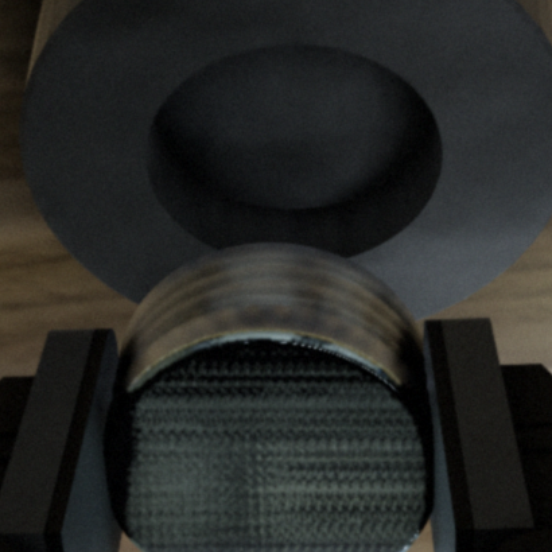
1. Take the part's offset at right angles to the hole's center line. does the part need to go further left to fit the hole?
no
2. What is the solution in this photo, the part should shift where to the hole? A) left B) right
B
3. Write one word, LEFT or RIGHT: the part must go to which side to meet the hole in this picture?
RIGHT
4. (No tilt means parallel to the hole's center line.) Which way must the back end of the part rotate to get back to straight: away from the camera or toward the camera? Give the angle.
Away from the camera, 16°
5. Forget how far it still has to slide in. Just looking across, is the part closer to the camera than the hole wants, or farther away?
farther away
